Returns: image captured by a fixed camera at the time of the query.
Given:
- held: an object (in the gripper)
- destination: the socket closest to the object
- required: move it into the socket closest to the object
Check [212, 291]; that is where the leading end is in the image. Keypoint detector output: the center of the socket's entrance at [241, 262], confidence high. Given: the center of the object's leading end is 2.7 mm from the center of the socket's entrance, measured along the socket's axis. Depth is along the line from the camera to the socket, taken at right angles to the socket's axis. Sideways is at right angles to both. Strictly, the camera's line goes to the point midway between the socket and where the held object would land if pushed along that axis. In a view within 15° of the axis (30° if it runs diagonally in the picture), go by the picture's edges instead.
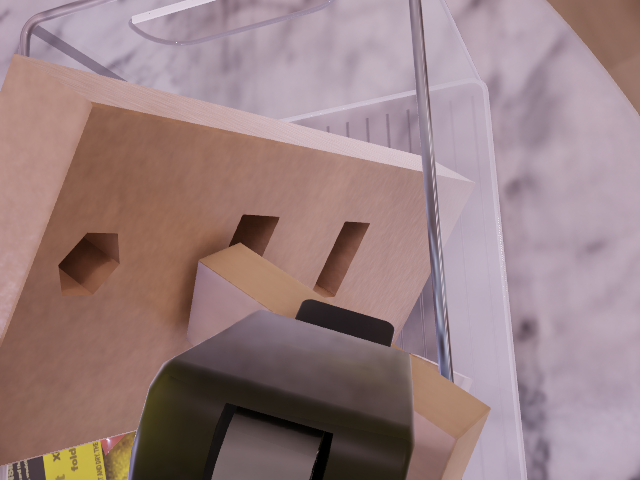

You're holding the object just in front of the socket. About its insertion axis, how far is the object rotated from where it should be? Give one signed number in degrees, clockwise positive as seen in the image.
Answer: -20°
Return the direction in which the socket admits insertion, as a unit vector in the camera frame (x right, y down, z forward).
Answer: [-0.76, -0.47, 0.45]
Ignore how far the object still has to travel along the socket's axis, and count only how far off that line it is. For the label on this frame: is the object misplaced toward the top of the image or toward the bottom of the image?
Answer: Bottom
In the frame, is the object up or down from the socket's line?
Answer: It's down from the line in the frame.
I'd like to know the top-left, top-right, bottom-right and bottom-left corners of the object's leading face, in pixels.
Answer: [197, 259], [240, 241], [225, 319], [185, 340]
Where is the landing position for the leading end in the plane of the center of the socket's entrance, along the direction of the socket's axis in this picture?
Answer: [205, 286]
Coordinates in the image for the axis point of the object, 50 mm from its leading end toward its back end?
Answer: [365, 399]
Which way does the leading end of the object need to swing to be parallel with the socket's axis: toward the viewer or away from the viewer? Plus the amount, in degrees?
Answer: toward, 1°
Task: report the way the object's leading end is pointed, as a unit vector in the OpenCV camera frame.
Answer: [-0.75, -0.47, 0.46]
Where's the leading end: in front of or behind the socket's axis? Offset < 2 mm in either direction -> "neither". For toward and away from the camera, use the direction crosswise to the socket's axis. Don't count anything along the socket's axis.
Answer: in front
